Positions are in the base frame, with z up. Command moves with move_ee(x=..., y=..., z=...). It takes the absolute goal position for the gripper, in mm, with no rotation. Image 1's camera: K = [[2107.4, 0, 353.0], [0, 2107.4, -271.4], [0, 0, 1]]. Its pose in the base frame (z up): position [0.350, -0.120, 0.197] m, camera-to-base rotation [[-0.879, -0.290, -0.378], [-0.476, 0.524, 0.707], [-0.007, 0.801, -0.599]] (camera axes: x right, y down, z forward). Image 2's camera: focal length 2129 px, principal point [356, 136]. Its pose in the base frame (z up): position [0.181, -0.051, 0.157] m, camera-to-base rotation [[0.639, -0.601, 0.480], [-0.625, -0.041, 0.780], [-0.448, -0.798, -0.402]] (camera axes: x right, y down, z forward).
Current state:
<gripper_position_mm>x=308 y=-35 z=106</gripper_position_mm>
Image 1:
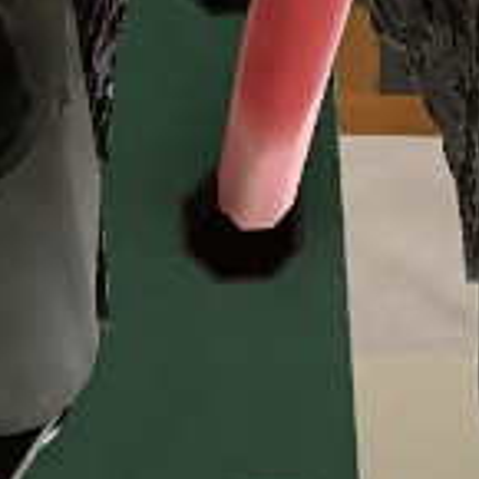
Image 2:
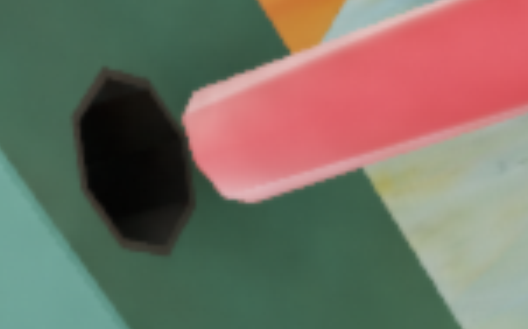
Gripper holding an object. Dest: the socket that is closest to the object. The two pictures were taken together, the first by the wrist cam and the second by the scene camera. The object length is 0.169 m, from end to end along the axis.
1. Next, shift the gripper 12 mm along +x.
move_ee(x=320, y=-35, z=106)

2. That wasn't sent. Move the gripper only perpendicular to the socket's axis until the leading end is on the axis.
move_ee(x=309, y=-34, z=106)
